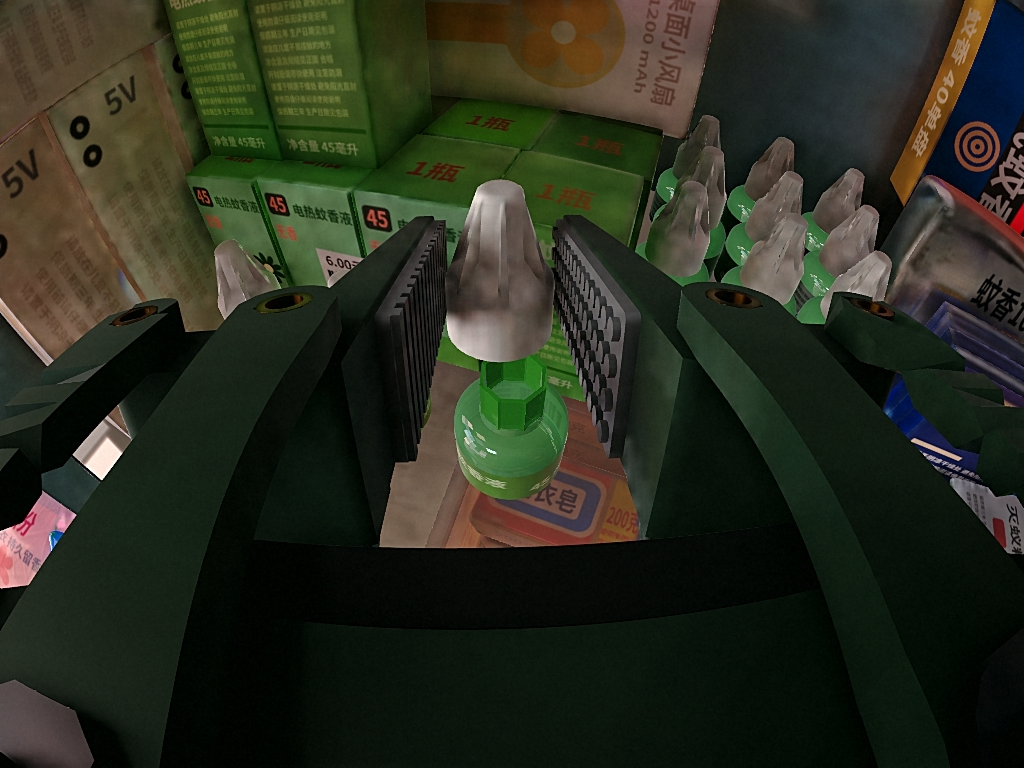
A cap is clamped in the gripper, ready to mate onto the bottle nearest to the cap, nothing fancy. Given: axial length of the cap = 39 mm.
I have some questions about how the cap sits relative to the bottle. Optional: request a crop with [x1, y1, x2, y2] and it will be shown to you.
[350, 140, 670, 460]
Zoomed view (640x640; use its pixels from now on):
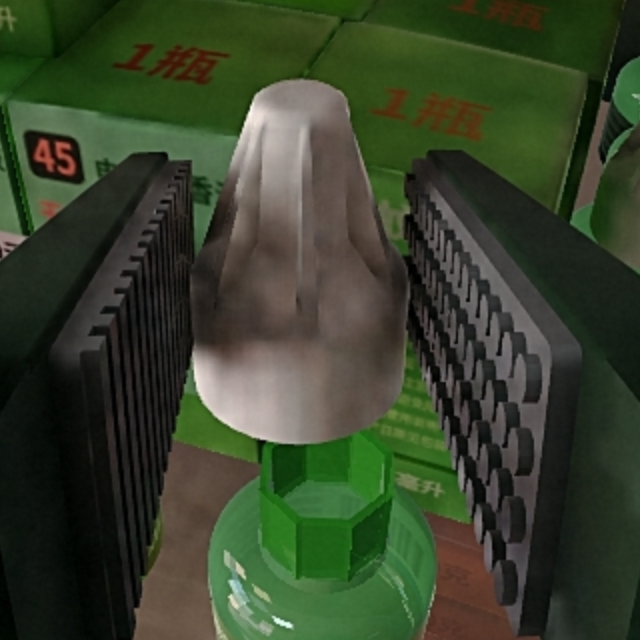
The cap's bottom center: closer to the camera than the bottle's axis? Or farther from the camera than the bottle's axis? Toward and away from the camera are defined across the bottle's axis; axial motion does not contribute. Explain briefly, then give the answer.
Bottom at (299, 370), bottle at (327, 470)
Gap along the axis ≈ 25.8 mm
Pushed straight on, it lands at (298, 484)
Its miss has a component of 15.1 px closer to the camera
Scale that way ≈ 5.41 px/mm
Offset = 15.1 / 5.41 = 2.8 mm
Final answer: closer
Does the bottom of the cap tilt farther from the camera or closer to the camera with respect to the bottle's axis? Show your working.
If it were straight, the cap would be seen about 42° from end-on
It's seen about 48° from end-on
Its rear end leans 48 - 42 = 6° farther from the camera, so its bottom points closer to the camera
Final answer: closer
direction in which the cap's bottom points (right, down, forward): [-0.02, 0.66, 0.75]
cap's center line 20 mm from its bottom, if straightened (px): (300, 254)
